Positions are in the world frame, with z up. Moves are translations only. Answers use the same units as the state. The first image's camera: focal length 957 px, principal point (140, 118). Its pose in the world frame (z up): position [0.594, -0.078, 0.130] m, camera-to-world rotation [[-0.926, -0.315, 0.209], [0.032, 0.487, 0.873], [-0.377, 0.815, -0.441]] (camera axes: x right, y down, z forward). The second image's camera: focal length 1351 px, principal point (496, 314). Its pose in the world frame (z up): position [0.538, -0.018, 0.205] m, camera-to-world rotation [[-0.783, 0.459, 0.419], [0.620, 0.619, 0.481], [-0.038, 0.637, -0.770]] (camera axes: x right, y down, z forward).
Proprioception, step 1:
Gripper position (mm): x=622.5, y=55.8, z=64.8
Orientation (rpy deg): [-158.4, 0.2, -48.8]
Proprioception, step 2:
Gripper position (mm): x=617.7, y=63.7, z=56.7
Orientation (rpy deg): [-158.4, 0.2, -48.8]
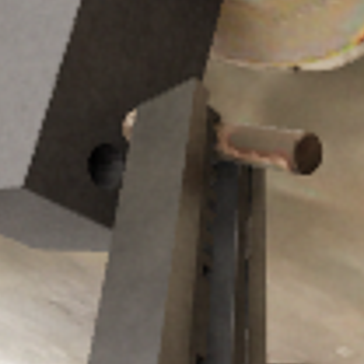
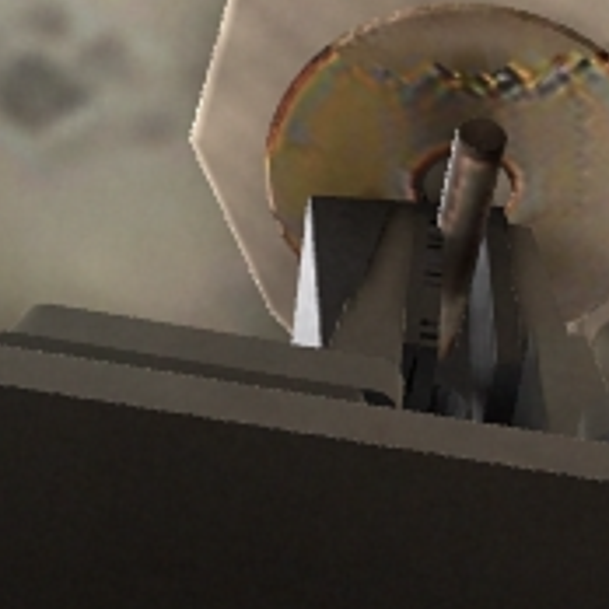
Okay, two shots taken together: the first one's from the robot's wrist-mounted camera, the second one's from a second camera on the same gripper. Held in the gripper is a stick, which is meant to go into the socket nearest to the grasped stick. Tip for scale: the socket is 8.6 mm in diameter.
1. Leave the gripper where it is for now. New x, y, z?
x=617.7, y=63.7, z=56.7
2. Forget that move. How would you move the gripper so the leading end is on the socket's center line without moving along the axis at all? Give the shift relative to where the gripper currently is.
x=-1.2, y=1.3, z=7.1
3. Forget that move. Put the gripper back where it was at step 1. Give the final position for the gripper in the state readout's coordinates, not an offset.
x=622.5, y=55.8, z=64.8
